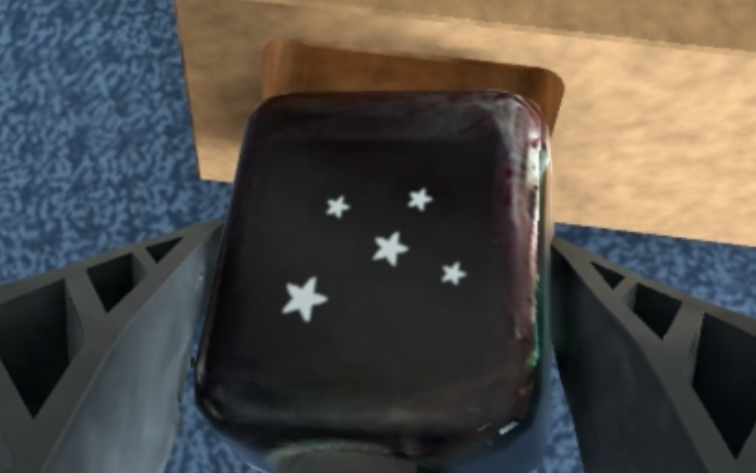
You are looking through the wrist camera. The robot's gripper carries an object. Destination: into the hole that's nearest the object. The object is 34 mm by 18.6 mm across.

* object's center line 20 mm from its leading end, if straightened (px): (385, 285)
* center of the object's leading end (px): (404, 132)
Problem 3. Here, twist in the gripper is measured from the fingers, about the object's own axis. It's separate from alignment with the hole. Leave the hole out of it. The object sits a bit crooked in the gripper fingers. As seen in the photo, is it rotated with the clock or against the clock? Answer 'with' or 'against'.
against
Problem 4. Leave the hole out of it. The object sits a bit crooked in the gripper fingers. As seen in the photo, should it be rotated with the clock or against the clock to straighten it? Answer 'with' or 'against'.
with
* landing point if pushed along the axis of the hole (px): (407, 106)
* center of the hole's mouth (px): (407, 106)
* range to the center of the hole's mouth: 12.8 cm
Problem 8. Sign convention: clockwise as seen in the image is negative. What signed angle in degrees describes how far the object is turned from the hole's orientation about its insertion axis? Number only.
13
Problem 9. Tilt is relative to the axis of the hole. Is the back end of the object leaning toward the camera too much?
No
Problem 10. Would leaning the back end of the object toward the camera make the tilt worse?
No
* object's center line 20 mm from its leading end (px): (386, 294)
